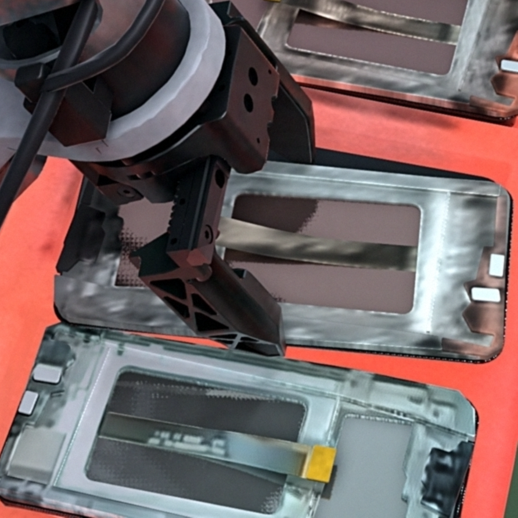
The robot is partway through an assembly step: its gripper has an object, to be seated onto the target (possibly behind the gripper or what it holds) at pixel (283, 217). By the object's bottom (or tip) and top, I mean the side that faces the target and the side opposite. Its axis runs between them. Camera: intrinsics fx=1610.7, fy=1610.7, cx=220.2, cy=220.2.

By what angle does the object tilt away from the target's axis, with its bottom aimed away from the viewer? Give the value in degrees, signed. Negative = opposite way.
4

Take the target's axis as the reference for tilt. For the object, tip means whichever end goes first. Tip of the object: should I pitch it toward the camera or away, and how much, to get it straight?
Toward, 4°

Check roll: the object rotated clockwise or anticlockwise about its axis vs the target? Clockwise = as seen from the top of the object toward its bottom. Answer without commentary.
Anticlockwise

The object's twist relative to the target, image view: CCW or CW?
CCW

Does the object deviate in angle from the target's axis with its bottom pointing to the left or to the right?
Right

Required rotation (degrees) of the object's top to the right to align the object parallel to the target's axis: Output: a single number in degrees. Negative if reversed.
2

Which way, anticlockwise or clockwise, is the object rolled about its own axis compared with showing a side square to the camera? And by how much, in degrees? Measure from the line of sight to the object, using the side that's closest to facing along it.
13° clockwise

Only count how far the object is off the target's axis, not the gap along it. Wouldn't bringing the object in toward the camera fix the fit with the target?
No

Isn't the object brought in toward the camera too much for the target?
Yes

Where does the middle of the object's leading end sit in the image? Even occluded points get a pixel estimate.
(284, 254)

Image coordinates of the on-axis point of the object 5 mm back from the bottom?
(283, 247)

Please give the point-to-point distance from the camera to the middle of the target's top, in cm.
61.3 cm

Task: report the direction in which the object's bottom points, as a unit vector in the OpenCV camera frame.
[0.09, 0.53, 0.84]

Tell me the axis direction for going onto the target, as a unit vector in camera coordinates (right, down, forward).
[0.06, 0.59, 0.80]

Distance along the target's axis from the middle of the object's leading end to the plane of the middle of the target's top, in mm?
23.5 mm

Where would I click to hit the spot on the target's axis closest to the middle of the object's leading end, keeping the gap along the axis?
(281, 179)

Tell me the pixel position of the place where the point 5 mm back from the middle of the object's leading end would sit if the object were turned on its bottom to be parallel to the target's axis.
(284, 246)

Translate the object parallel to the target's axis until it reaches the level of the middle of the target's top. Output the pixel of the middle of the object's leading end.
(286, 291)

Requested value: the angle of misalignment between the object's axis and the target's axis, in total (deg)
5
